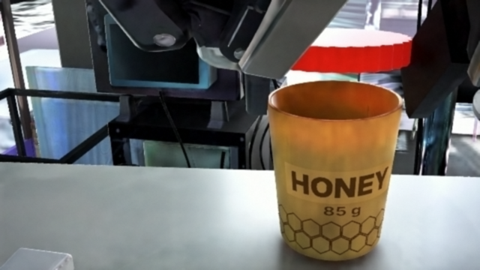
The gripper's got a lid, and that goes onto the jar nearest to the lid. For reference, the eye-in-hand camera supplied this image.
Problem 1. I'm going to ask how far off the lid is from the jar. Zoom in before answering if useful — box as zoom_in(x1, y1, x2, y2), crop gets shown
zoom_in(220, 0, 480, 260)
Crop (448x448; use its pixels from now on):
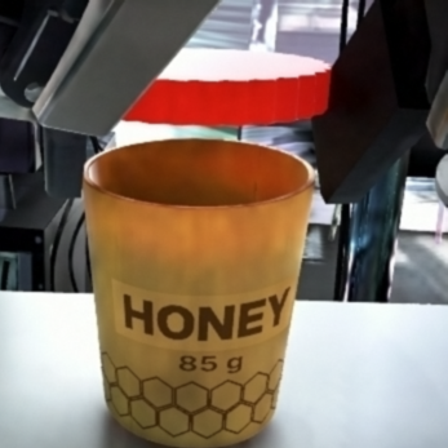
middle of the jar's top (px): (195, 168)
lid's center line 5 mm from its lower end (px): (196, 76)
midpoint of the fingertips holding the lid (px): (192, 158)
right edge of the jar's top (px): (316, 171)
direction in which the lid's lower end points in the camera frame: [0.01, 0.95, 0.31]
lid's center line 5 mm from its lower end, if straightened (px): (195, 76)
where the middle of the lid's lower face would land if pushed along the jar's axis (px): (192, 162)

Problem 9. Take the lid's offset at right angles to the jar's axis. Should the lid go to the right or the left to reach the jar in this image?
The right

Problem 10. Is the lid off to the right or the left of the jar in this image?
The left

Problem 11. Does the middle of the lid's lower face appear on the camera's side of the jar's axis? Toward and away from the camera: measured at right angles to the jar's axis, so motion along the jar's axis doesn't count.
no

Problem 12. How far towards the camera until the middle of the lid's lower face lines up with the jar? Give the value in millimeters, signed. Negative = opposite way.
3.6

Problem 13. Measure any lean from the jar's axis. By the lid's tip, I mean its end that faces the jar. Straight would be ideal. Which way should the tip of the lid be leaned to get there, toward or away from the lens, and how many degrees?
Away from the lens, 4.3°

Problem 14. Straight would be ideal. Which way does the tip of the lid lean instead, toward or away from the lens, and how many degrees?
Toward the lens, 4.3°
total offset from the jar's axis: 3.6 mm
